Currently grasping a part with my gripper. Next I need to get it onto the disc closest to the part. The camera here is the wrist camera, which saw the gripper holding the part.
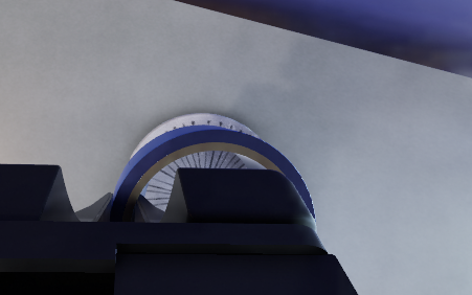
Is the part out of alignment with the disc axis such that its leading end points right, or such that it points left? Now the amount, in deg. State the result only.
Left, 3.6°
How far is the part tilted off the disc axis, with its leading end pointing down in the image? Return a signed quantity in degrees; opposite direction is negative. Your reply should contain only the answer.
-5.1
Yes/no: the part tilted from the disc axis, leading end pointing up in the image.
Yes
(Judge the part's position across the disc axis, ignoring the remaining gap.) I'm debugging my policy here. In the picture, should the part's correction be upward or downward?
Upward
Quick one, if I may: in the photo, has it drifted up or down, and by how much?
Down, 3 mm
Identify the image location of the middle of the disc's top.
(204, 196)
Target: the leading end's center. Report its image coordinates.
(201, 211)
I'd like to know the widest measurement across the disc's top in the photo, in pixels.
176 px
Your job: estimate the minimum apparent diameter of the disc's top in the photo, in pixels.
165 px
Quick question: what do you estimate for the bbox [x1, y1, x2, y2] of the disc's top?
[121, 113, 286, 287]
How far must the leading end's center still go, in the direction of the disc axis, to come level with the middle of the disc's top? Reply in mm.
21 mm
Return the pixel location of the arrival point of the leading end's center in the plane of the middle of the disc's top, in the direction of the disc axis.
(194, 202)
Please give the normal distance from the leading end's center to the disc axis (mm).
7 mm
